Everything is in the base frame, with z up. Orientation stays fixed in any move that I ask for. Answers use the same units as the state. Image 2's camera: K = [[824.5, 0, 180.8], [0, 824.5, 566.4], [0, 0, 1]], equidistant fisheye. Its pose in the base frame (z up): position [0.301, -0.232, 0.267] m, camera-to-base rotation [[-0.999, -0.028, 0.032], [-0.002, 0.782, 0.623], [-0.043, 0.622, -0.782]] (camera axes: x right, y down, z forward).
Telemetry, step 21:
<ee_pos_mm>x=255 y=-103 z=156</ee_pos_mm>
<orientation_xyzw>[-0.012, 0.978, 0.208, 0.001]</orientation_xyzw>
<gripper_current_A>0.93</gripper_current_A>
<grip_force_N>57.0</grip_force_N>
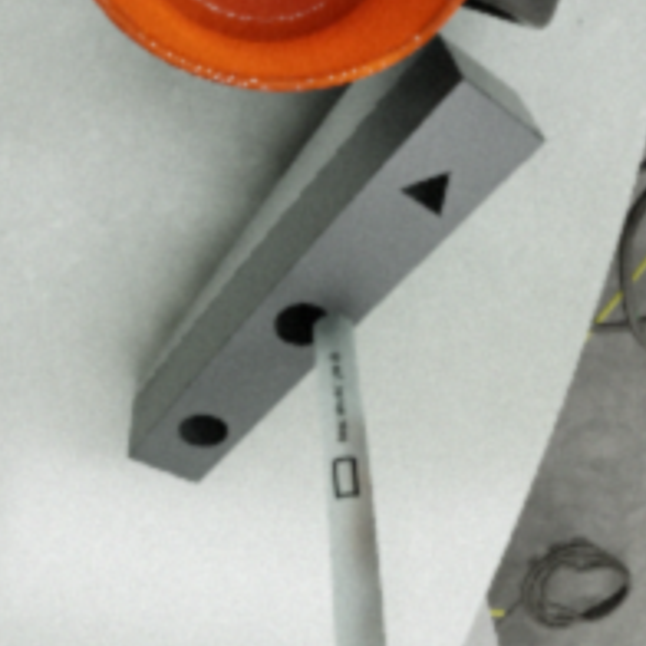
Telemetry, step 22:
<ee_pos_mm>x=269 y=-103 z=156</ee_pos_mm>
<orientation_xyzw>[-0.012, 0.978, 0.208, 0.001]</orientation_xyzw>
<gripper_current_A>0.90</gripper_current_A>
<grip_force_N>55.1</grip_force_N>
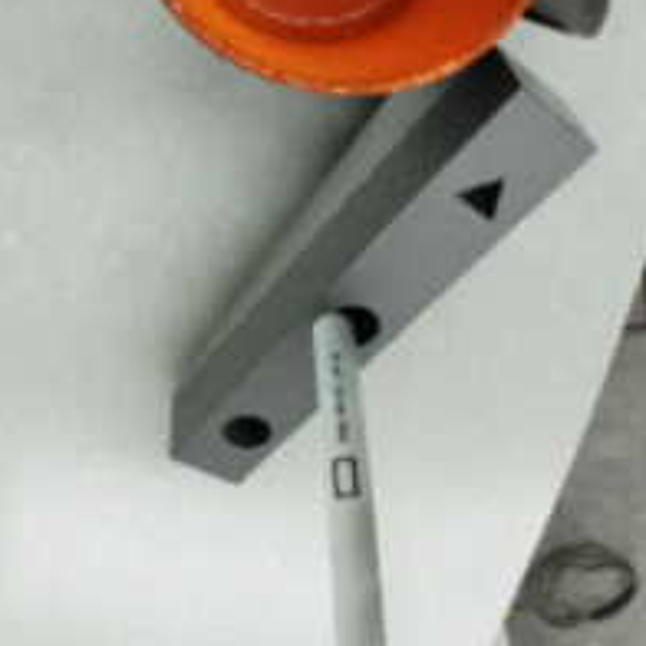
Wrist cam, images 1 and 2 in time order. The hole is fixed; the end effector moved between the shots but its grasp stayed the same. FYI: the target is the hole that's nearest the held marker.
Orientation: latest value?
[-0.012, 0.978, 0.208, 0.001]
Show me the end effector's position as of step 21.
x=255 y=-103 z=156
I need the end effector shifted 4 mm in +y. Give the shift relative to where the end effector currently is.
x=0 y=4 z=0
